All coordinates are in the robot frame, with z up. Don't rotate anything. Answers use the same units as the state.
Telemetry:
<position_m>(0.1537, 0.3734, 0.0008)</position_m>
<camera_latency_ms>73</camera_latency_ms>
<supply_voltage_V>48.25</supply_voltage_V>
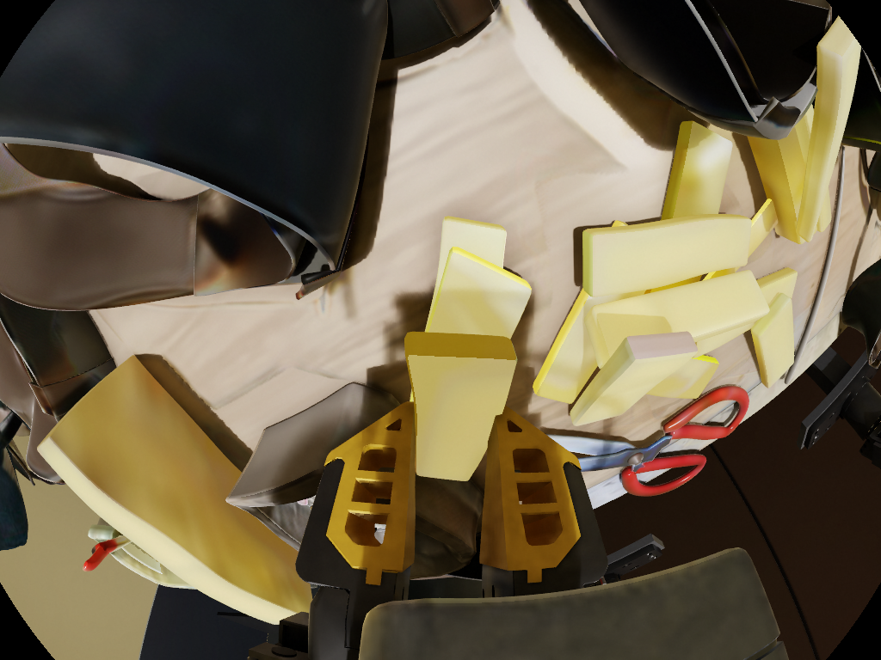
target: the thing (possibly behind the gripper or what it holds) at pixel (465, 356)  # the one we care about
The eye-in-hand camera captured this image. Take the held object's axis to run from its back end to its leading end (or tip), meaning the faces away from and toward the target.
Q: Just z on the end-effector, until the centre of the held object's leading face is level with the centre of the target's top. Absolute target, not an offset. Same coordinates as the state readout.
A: (0.1537, 0.3734, -0.0110)

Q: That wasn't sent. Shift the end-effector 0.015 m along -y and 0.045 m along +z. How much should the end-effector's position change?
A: (0.0000, -0.0150, 0.0450)
